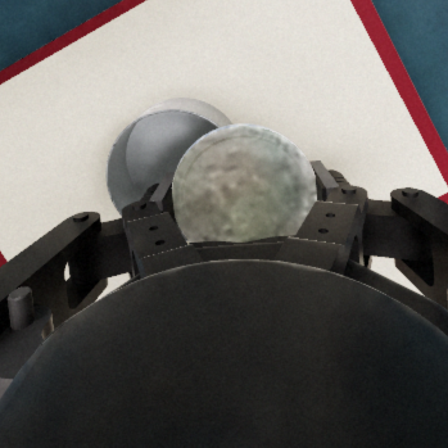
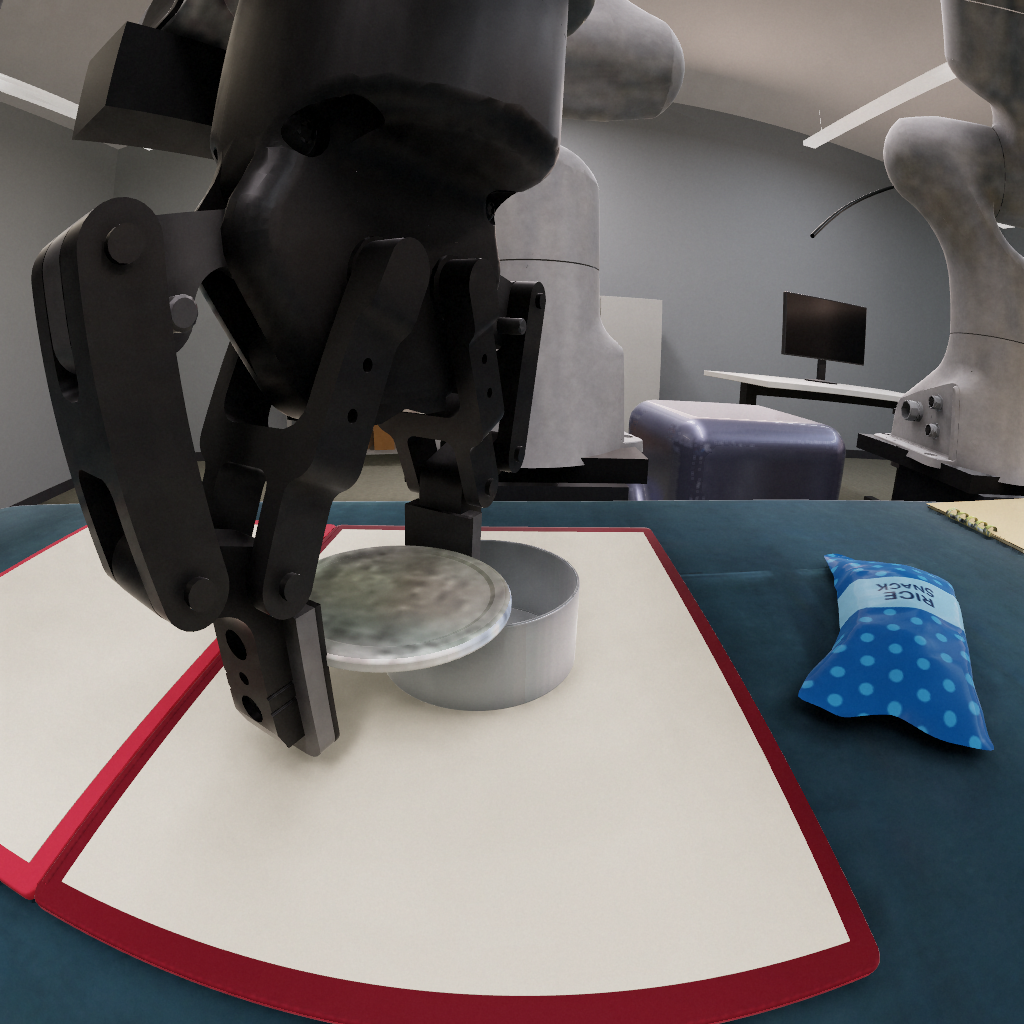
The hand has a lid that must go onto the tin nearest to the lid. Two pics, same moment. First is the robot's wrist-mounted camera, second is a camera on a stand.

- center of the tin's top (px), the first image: (174, 177)
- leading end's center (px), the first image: (244, 194)
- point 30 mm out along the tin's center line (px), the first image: (160, 213)
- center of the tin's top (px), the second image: (476, 576)
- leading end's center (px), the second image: (390, 602)
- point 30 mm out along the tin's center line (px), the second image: (474, 470)
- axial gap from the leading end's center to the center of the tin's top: 2.7 mm
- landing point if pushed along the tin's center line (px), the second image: (391, 612)
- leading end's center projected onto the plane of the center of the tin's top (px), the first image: (244, 191)

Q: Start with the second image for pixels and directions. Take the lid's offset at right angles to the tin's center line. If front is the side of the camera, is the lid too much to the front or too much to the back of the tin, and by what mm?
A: Too much to the front, 18.2 mm.

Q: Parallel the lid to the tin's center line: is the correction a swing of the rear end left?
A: yes

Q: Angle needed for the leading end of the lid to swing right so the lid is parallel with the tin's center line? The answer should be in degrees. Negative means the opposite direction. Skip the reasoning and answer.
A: +2
